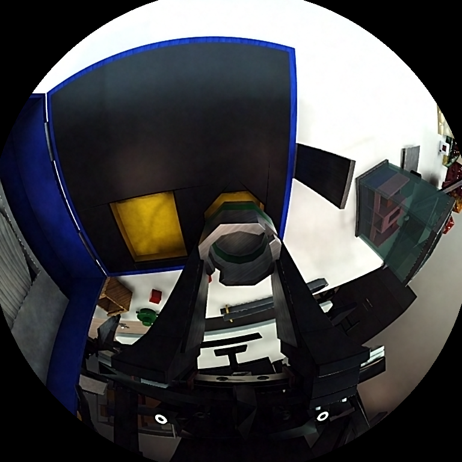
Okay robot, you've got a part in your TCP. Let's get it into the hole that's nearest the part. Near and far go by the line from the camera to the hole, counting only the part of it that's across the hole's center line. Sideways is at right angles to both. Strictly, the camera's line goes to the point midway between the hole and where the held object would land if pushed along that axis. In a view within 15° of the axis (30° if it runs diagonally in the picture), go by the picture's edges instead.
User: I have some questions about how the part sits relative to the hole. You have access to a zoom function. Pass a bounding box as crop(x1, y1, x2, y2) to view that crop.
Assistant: crop(180, 160, 290, 270)
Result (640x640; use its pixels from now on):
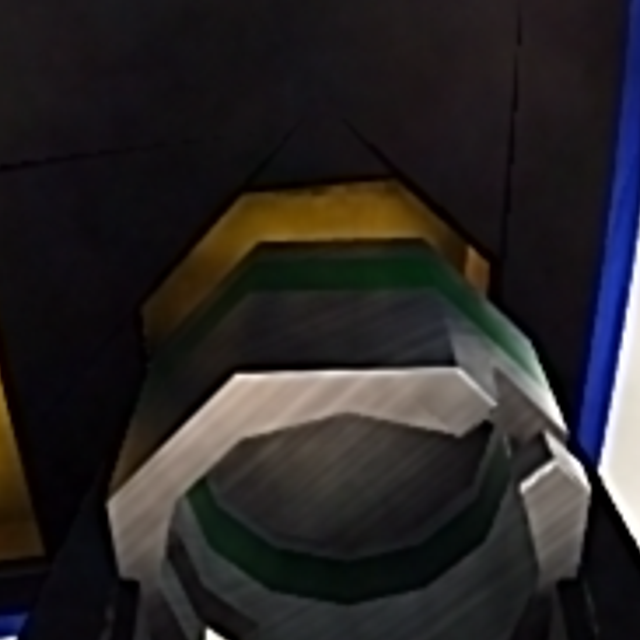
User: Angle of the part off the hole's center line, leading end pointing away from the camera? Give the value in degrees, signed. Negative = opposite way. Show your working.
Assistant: Leading end at (344, 410)
30 mm back along its center line: (349, 579)
If it were straight, that would be at (420, 595)
The difference has a component of 34.9 px toward the camera
At about 7.46 px/mm, that's 34.9 / 7.46 = 4.7 mm
Its tail end leans asin(4.7 / 30) = 9° that way, so its leading end points away from the camera
So: 9
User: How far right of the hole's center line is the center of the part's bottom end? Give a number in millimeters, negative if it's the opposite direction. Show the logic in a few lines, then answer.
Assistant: Leading end at (344, 410), hole at (323, 354)
Gap along the axis ≈ 11.8 mm
Pushed straight in, it lands at (322, 357)
Its miss has a component of 2.9 px left
Scale that way ≈ 8.08 px/mm
Offset = 2.9 / 8.08 = 0.4 mm
So: -0.4
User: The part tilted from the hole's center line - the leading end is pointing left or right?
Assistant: Right
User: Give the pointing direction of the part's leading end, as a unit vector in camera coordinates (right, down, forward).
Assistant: [0.03, -0.50, 0.87]
